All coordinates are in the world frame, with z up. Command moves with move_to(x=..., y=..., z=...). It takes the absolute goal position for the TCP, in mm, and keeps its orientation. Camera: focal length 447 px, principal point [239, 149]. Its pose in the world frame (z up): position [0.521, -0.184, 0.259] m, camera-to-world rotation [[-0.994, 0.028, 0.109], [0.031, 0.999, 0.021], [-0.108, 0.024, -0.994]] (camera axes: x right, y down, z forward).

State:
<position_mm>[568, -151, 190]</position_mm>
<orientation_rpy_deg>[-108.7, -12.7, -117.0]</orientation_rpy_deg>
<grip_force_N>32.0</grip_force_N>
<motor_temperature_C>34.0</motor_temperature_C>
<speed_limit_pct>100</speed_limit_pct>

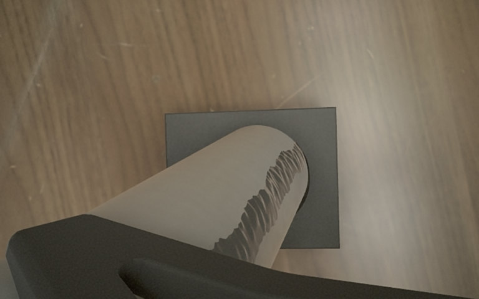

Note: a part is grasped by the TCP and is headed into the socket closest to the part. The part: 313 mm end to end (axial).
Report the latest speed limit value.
100%

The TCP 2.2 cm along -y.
move_to(x=568, y=-173, z=190)

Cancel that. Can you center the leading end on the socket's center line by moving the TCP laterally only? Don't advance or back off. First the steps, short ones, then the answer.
Now at [568, -151, 190]
Move by [0, 3, 0]
x: 568 + 0 = 568
y: -151 + 3 = -148
z: 190 + 0 = 190
=> move_to(x=568, y=-148, z=190)
